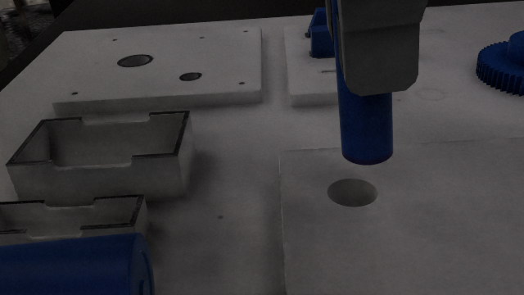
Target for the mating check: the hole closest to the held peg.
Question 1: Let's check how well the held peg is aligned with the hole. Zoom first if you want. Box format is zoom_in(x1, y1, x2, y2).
zoom_in(240, 65, 470, 295)
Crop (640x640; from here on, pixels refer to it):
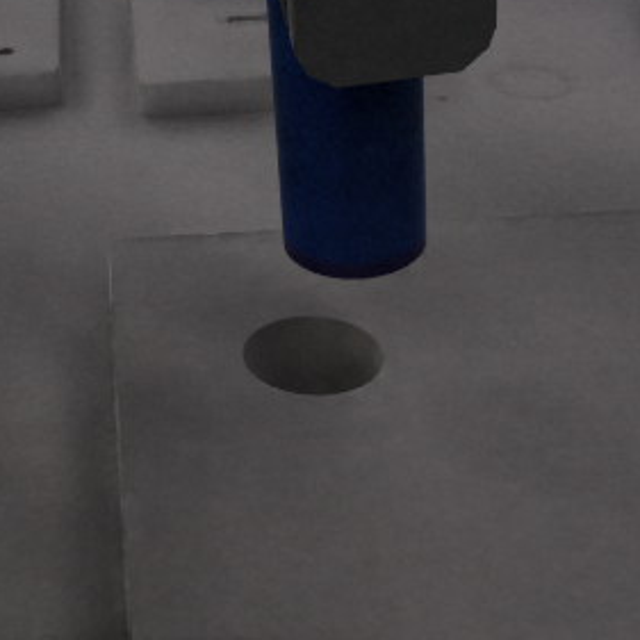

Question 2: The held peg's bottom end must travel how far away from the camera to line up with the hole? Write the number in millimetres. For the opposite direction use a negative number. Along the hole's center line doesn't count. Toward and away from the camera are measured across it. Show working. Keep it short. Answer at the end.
Bottom at [354, 244], hole at [313, 353]
Gap along the axis ≈ 18.8 mm
Pushed straight in, it lands at [349, 379]
Its miss has a component of 23.9 px nearer to the camera
Scale that way ≈ 4.76 px/mm
Offset = 23.9 / 4.76 = 5.0 mm
Answer: +5.0

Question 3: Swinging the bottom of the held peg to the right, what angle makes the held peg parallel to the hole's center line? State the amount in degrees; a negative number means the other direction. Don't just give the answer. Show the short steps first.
Bottom at [354, 244]
10 mm back along its center line: [351, 166]
If it were straight, that would be at [357, 165]
The difference has a component of 6.2 px to the left
At about 9.26 px/mm, that's 6.2 / 9.26 = 0.7 mm
Its top leans asin(0.7 / 10) = 4° that way, so its bottom points to the right
Answer: -4
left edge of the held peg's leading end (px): [282, 245]
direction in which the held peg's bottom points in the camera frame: [0.14, 0.86, 0.50]
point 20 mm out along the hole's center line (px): [315, 211]
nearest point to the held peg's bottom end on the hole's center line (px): [315, 221]
